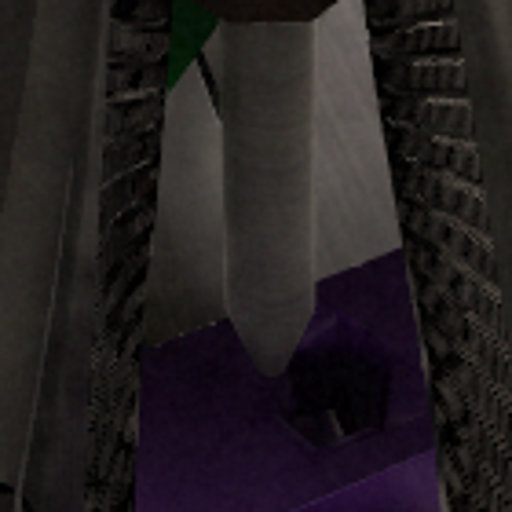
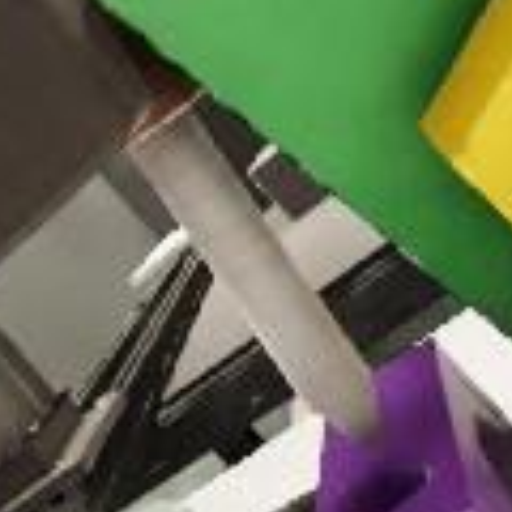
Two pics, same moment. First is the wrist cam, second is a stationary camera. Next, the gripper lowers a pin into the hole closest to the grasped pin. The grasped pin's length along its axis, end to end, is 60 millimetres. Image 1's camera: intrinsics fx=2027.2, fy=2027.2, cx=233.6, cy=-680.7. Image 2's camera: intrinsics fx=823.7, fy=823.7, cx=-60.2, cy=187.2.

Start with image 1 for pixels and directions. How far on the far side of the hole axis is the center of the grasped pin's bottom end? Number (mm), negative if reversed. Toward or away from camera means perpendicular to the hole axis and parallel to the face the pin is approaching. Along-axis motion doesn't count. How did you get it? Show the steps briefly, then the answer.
Image 1: lower end at [270, 365], hole at [324, 382]
Image 2: lower end at [373, 441], hole at [380, 488]
Let g be the gap along the axis, d the offset away from image 1's camera, and s the offset to the right in image 1
s ≈ -3.2 mm
In image 1 it looks 1.9 mm out along the axis: 0.45 g + 0.89 d + 0.02 s = 1.9
In image 2 it looks 3.1 mm out along the axis: 0.93 g - 0.14 d - 0.34 s = 3.1
Solving: g = 2.3 mm, d = 1.0 mm
=> 1.0
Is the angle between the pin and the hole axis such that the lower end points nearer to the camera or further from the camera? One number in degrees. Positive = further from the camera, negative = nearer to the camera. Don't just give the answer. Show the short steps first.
Lower end at [270, 365]
30 mm back along its center line: [267, 16]
If it were straight, that would be at [203, 113]
The difference has a component of 85.7 px further from the camera
At about 14.57 px/mm, that's 85.7 / 14.57 = 5.9 mm
Its top leans asin(5.9 / 30) = 11° that way, so its lower end points nearer to the camera
=> -11
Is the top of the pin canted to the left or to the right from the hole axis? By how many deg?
Right, 10 degrees
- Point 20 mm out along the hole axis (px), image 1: [286, 225]
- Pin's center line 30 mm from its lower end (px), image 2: [179, 158]
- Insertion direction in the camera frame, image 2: [0.63, 0.76, -0.18]
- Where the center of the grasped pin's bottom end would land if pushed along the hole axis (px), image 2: [392, 463]
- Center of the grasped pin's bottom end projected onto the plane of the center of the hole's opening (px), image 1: [275, 382]
